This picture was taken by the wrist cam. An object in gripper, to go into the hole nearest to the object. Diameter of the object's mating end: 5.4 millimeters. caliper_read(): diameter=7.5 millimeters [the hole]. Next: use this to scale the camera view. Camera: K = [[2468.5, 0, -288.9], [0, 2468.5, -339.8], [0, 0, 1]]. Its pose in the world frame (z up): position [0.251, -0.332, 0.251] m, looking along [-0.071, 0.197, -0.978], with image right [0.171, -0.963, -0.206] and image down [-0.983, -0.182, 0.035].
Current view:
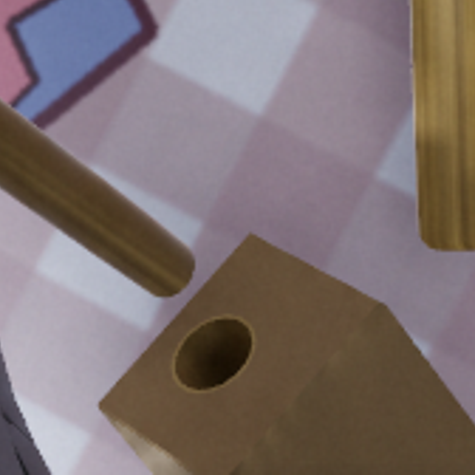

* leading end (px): (173,273)
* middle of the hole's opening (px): (213,353)
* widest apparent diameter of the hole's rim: 86 px
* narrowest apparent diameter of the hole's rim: 59 px
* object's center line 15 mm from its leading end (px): (79,202)
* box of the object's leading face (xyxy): [147, 244, 200, 302]
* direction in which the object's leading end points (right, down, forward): [0.61, 0.52, 0.60]
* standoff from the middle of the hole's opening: 15 mm
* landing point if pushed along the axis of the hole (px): (263,386)
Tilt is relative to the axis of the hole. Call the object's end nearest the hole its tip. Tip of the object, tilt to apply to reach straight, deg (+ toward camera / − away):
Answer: 16°
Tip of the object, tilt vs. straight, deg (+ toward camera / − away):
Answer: -16°
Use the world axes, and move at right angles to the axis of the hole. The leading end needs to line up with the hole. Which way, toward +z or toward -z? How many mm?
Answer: -z, 6 mm
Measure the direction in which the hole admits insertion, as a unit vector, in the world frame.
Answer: [-0.65, -0.61, -0.45]
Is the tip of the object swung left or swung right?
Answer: It's swung right.
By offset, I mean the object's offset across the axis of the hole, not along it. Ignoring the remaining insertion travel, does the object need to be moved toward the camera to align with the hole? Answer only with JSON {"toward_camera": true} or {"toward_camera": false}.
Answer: {"toward_camera": false}
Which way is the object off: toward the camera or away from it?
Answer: Toward the camera, 7 mm.
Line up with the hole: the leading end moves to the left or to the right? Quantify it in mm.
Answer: left, 2 mm
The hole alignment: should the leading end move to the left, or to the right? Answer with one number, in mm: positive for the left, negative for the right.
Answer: 2
